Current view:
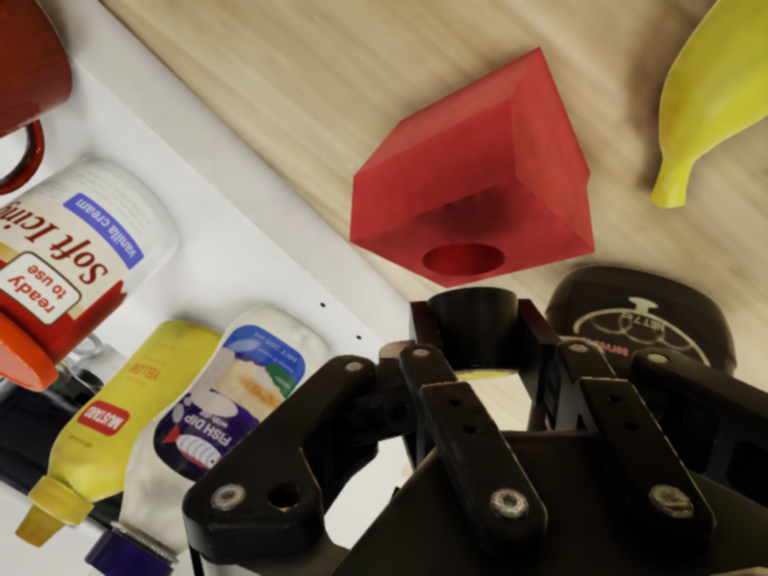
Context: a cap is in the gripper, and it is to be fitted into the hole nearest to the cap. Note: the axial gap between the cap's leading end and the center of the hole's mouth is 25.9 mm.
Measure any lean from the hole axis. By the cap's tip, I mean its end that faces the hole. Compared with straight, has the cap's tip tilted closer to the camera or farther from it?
Closer to the camera.

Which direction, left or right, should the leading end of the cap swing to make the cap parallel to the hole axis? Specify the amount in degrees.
Right, 3°

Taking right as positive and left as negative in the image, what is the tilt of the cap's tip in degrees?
-3°

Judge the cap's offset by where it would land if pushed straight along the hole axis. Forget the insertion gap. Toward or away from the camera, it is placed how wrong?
Too much toward the camera

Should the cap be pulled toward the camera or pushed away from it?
pushed
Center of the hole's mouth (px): (463, 260)
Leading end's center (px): (471, 300)
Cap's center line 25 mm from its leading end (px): (477, 371)
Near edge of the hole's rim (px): (462, 243)
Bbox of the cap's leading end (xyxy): [426, 286, 517, 312]
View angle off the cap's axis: 74°
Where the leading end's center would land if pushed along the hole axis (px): (468, 235)
